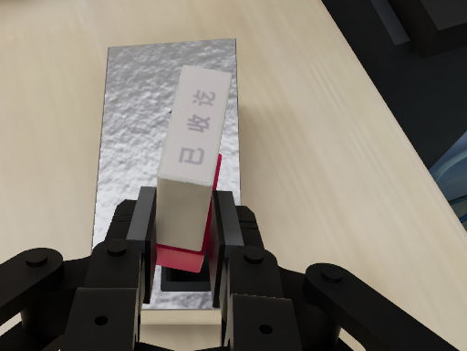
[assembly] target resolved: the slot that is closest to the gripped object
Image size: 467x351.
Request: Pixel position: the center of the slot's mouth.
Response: (189, 235)

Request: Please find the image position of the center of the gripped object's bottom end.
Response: (185, 221)

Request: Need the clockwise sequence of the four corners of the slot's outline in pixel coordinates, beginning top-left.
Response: (167, 192), (211, 191), (212, 281), (165, 281)

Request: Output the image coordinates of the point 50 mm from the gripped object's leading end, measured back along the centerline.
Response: (193, 154)

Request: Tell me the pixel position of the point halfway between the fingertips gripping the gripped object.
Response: (184, 222)

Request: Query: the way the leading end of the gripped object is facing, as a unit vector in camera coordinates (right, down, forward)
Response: [-0.04, 0.35, 0.94]

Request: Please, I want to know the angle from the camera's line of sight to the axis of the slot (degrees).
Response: 19 degrees

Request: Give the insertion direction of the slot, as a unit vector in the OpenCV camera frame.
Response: [0.11, 0.31, 0.94]

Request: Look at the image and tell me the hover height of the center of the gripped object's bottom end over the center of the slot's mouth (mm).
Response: 16.7 mm

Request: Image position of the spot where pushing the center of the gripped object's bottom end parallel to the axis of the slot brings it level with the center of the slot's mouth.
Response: (189, 234)

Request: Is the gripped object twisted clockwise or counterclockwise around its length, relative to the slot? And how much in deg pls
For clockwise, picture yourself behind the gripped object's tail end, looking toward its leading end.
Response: clockwise, 10 degrees

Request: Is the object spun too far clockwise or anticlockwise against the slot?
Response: clockwise

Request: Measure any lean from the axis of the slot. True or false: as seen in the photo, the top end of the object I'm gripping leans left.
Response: False

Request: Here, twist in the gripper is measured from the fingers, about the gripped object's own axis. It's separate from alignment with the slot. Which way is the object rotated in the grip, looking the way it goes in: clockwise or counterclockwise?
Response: clockwise

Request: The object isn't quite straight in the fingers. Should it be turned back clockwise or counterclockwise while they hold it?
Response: It should be turned back counterclockwise, 8 degrees.
